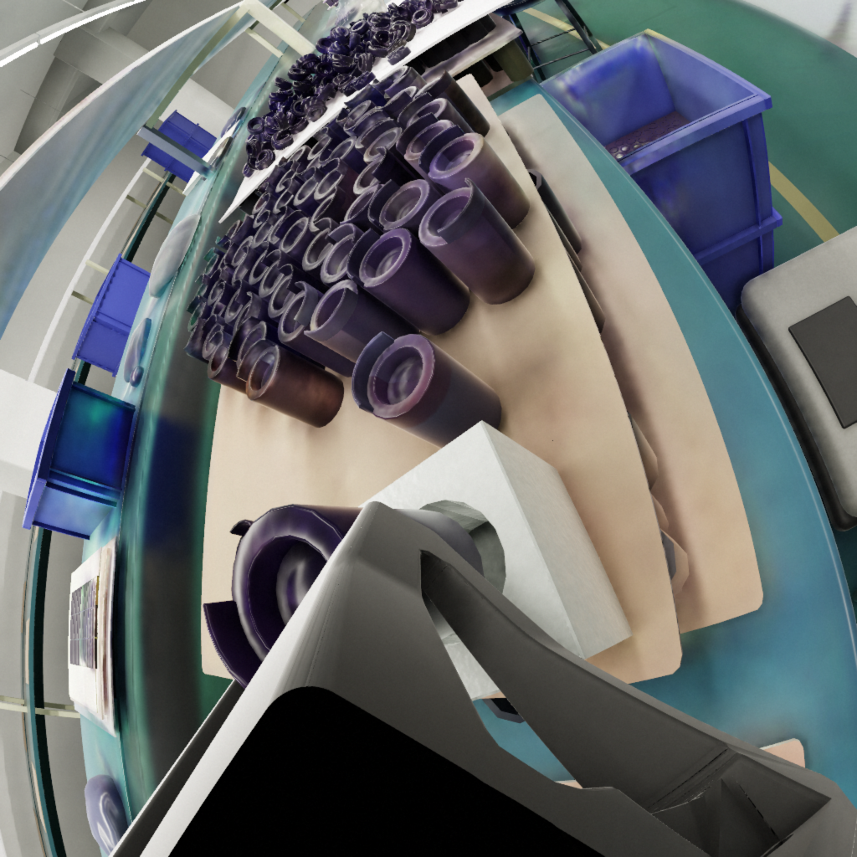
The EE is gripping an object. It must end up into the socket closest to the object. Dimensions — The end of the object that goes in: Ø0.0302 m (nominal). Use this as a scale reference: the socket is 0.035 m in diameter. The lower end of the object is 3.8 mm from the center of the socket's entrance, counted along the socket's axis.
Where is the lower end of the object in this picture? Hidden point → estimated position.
(423, 574)
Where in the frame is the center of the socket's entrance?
(439, 572)
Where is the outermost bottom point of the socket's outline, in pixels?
(431, 645)
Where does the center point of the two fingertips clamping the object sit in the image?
(352, 575)
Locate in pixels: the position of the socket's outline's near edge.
(506, 577)
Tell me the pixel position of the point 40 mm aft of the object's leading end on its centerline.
(303, 600)
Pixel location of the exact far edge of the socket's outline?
(384, 566)
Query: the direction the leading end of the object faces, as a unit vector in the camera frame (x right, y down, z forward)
[0.46, 0.17, 0.87]
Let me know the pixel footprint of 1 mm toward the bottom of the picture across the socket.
4.2
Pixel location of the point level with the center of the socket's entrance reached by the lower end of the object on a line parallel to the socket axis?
(432, 575)
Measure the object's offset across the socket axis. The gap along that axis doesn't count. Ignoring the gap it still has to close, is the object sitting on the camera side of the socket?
No
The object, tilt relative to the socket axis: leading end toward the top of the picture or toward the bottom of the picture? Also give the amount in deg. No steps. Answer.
Up, 9°
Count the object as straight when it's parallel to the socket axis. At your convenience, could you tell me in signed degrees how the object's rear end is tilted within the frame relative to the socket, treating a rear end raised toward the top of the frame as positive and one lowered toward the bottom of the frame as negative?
-9°
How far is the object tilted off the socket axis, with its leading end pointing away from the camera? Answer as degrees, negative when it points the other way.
10
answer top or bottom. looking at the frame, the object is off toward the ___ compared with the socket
bottom
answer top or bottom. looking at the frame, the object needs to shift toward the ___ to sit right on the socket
top
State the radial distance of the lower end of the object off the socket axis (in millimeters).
2.0 mm
